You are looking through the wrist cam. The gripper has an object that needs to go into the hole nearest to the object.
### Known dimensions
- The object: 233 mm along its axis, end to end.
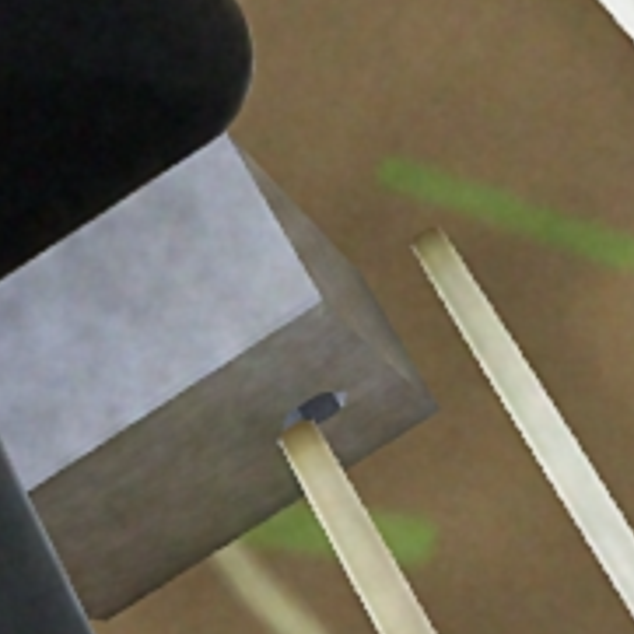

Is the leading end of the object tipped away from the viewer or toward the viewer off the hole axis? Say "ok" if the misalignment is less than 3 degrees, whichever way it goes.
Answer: ok
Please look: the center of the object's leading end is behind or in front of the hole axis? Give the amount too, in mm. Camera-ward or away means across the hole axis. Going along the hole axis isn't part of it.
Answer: 4.5 mm in front
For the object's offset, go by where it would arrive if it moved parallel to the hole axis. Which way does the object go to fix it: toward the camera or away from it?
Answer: Away from the camera, 4.5 mm.
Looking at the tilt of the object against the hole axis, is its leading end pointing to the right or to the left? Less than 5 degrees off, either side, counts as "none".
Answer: none
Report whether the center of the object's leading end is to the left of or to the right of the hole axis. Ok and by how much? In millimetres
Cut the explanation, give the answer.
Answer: 2.7 mm left
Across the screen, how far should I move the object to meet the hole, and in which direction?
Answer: 2.7 mm to the right
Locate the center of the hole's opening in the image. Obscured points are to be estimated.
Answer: [315, 411]
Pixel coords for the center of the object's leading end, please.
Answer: [295, 430]
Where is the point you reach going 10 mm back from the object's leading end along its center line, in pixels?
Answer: [342, 512]
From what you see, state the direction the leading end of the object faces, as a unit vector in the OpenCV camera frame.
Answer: [-0.49, -0.84, 0.24]
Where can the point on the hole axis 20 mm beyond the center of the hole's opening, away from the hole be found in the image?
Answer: [407, 574]
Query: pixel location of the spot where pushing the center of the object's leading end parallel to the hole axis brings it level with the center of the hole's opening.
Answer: [284, 411]
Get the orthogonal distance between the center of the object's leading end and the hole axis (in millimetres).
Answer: 5.2
